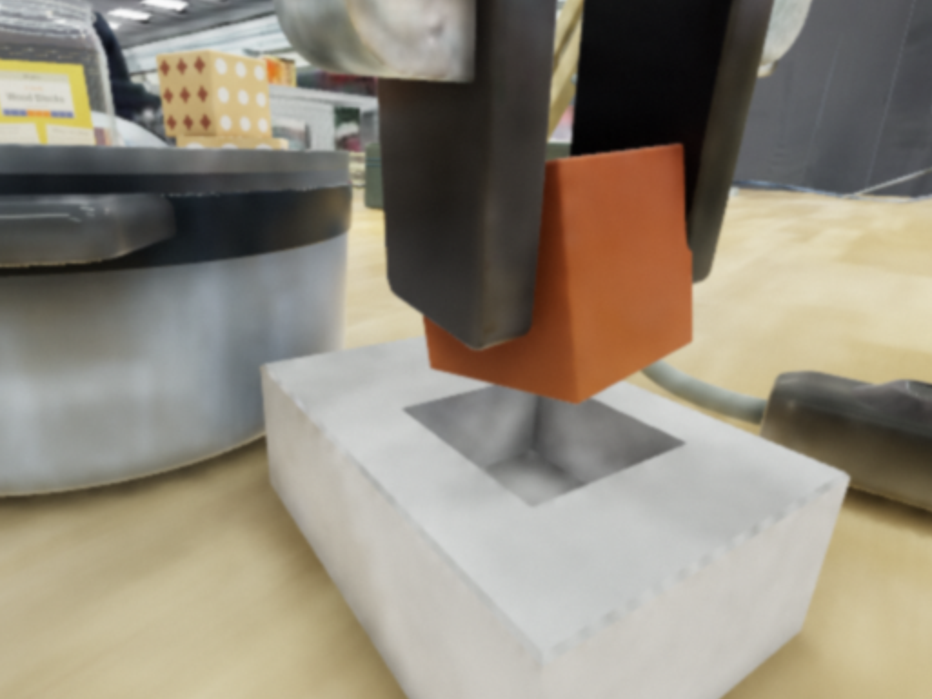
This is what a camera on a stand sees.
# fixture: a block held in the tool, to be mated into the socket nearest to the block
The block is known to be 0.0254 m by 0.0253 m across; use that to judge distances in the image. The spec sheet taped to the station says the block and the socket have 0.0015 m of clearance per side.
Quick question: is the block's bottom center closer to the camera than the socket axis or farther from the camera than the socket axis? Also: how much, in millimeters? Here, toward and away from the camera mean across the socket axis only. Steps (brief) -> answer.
Bottom at [556, 356], socket at [536, 424]
Gap along the axis ≈ 10.1 mm
Pushed straight in, it lands at [549, 422]
Its miss has a component of 3.8 px farther from the camera
Scale that way ≈ 3.12 px/mm
Offset = 3.8 / 3.12 = 1.2 mm
So: Farther, 1.2 mm
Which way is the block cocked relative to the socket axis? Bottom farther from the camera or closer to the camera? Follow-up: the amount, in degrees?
Closer, 1°
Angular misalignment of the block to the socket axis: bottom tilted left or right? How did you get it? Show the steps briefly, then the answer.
Bottom at [556, 356]
20 mm back along its center line: [544, 208]
If it were straight, that would be at [573, 207]
The difference has a component of 28.2 px left
At about 8.1 px/mm, that's 28.2 / 8.1 = 3.5 mm
Its rear end leans asin(3.5 / 20) = 10° that way, so its bottom points right
So: Right
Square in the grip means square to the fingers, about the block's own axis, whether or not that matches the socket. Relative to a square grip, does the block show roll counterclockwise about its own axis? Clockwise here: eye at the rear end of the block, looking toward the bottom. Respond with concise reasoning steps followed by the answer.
Across its bottom, its midline runs from [491, 345] to [642, 371]
Square in the fingers, that would run from [500, 342] to [632, 376]
So it's rolled about 9° counterclockwise
So: Yes
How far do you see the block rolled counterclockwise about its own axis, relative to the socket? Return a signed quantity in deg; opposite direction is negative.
7
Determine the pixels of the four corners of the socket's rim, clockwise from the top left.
[400, 408], [540, 373], [688, 443], [531, 507]
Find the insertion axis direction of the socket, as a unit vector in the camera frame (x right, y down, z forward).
[-0.02, 0.94, 0.33]
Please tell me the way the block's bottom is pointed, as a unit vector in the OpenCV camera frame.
[0.14, 0.95, 0.26]
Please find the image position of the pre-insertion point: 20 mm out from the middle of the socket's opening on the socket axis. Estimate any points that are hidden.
[550, 287]
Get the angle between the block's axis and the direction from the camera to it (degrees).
72°
